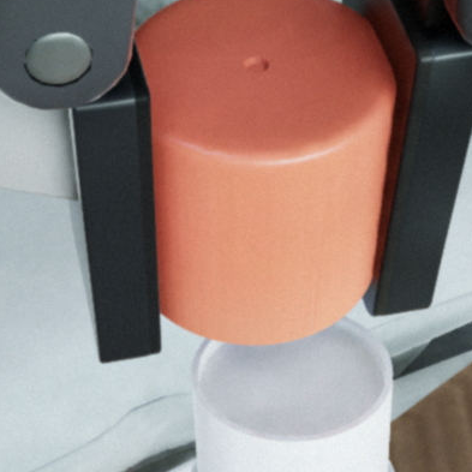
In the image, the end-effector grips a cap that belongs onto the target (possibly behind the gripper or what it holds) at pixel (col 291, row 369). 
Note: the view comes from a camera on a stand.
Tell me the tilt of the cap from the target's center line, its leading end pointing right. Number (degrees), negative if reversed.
-2.0

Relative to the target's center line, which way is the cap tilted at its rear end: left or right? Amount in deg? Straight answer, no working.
2.0° right

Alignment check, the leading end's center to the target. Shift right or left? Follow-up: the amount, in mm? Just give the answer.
4.1 mm right

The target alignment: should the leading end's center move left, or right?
right

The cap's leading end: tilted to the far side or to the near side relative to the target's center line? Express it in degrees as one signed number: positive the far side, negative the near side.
11.1

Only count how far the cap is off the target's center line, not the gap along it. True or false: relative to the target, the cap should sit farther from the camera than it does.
False

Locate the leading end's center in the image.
(252, 250)

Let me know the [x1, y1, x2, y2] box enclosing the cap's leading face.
[130, 166, 374, 346]

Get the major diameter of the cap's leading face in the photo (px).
244

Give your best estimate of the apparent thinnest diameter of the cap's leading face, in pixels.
180

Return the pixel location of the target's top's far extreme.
(289, 305)

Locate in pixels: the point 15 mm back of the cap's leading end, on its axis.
(254, 149)

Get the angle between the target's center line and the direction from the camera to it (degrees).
47.8

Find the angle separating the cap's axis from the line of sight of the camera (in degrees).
42.4

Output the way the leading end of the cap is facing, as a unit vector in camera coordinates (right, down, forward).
[0.03, 0.66, 0.75]

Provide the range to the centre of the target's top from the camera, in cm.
13.9 cm

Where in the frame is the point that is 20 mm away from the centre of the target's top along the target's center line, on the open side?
(290, 226)

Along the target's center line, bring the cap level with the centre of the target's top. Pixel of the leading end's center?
(255, 350)

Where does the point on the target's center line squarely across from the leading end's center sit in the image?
(290, 268)

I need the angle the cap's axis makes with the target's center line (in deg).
11.3
